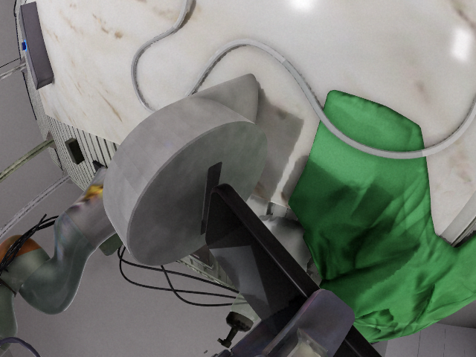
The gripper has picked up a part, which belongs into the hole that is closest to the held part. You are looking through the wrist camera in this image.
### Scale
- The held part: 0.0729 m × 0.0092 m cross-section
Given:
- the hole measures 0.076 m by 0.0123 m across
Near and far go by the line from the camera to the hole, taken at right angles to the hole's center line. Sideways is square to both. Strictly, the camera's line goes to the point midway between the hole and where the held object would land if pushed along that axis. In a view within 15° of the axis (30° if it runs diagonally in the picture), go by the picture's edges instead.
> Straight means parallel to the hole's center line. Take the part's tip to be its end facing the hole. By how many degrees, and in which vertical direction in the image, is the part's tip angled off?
9° up
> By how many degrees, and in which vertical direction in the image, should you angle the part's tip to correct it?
9° down
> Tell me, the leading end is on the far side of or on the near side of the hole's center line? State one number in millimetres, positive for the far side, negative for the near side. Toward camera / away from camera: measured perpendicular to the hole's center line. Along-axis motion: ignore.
-2.4
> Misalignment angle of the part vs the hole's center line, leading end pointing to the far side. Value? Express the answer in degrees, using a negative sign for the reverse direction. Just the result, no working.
4
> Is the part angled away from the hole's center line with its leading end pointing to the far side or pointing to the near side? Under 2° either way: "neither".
far side
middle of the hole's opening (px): [209, 204]
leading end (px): [211, 214]
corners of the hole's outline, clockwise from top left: [206, 168], [222, 160], [211, 228], [200, 236]
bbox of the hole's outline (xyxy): [200, 160, 222, 236]
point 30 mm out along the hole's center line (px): [239, 233]
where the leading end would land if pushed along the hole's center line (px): [204, 207]
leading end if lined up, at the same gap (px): [216, 211]
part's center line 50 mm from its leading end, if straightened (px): [266, 265]
